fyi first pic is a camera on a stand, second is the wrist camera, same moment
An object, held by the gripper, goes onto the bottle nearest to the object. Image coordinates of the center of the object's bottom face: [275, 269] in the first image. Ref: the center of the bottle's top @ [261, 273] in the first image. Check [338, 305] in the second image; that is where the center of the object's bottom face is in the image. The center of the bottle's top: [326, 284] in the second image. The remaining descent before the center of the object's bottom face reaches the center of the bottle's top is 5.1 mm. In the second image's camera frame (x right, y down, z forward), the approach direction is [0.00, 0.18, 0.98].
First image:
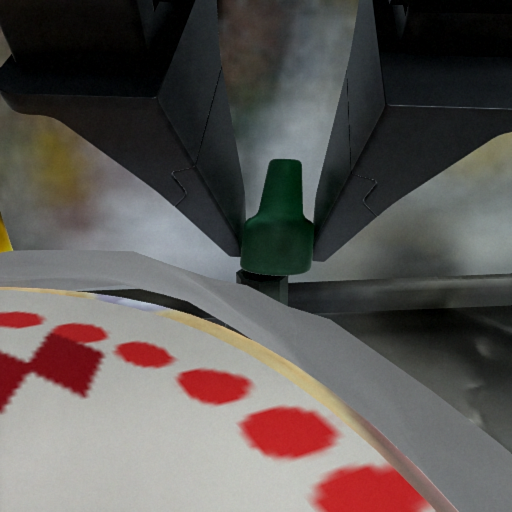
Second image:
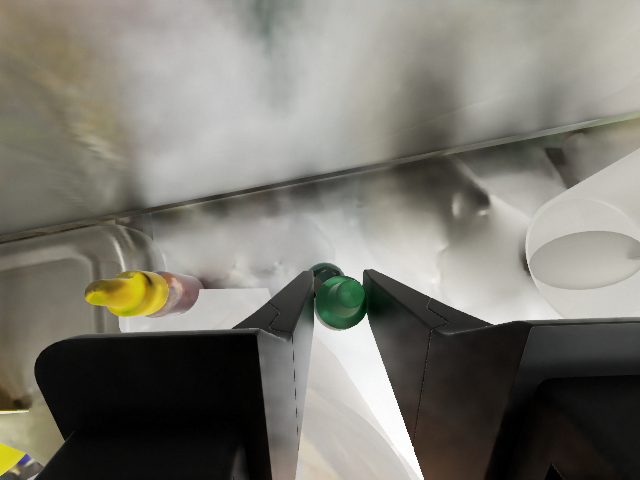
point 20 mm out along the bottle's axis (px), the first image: [261, 209]
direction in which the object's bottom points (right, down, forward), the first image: [-0.04, 0.98, 0.17]
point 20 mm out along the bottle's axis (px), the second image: [327, 283]
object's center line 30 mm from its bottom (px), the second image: [345, 292]
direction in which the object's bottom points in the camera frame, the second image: [-0.02, 0.37, 0.93]
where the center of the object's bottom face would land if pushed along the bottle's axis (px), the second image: [337, 304]
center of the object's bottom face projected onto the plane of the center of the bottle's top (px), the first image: [275, 285]
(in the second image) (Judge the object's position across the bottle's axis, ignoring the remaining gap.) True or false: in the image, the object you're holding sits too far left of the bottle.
False
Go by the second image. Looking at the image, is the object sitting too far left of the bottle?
No
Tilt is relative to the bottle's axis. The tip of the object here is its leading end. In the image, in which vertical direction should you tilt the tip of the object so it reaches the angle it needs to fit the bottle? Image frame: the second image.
Up
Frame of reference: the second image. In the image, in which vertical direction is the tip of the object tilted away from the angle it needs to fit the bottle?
Down
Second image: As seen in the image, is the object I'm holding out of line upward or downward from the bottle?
downward
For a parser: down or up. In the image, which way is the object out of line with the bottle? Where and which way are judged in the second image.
down
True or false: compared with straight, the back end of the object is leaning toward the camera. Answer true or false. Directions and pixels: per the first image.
false
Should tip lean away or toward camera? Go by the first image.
away
